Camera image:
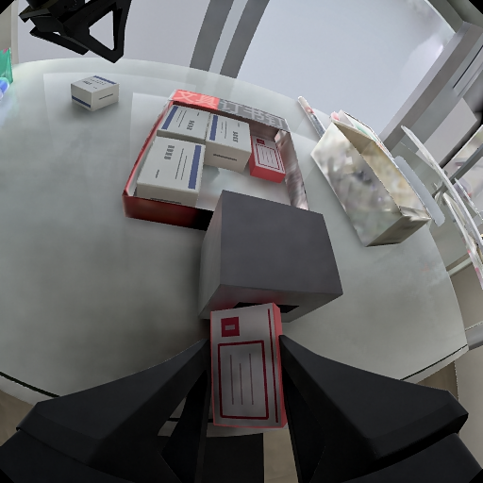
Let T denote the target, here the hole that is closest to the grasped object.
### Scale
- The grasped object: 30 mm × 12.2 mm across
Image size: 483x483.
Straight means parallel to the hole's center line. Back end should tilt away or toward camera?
toward
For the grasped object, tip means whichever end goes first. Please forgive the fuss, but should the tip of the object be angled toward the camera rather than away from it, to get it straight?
No
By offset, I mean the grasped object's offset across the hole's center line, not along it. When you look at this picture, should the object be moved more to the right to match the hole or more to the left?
right
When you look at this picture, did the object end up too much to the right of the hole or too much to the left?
left
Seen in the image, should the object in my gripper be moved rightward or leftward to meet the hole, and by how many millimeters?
Rightward, 9.6 mm
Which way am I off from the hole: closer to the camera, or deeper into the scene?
Closer to the camera.
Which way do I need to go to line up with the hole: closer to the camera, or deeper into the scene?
Deeper into the scene.
